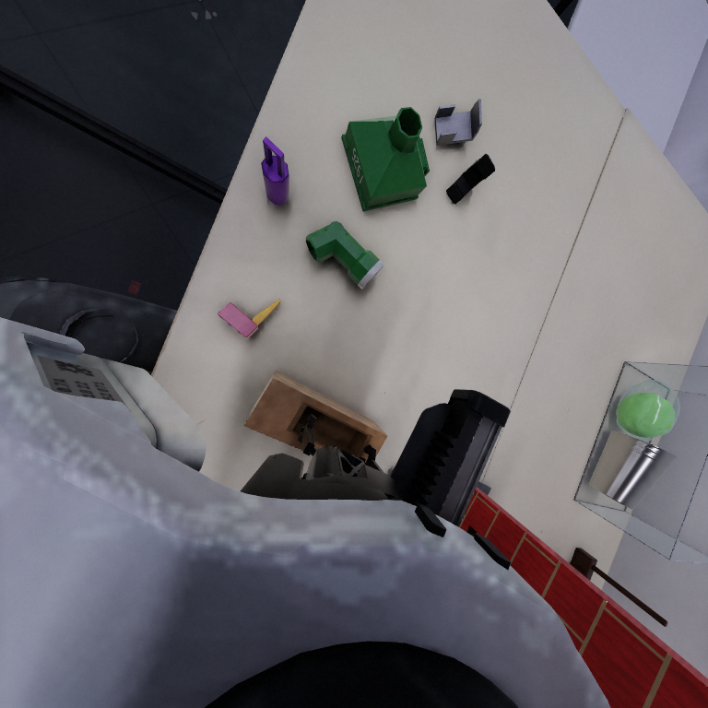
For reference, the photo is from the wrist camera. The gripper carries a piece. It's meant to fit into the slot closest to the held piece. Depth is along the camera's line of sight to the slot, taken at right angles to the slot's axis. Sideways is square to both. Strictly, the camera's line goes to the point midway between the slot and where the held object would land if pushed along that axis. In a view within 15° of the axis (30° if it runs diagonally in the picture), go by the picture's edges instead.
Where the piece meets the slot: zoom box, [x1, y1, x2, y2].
[290, 360, 430, 500]
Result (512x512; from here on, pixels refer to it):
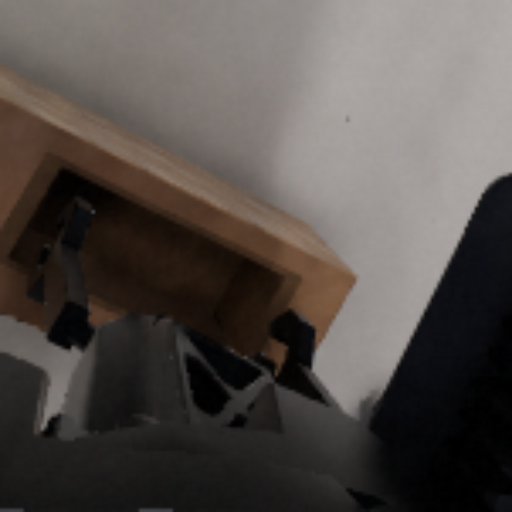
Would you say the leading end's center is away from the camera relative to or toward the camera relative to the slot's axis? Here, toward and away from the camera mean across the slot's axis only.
Away
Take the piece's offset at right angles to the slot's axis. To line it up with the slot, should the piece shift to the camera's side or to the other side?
the camera's side
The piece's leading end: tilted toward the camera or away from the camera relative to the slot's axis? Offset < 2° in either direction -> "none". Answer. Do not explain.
Away
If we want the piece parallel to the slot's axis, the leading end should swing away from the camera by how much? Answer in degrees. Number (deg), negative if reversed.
-9.2
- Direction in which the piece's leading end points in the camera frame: [-0.24, 0.05, 0.97]
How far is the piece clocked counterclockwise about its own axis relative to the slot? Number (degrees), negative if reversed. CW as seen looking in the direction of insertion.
-0.3
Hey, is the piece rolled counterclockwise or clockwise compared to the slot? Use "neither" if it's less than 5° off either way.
neither
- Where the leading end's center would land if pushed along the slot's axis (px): (161, 279)
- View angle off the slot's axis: 27.8°
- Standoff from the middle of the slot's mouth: 0.59 cm
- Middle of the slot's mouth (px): (153, 267)
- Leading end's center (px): (166, 290)
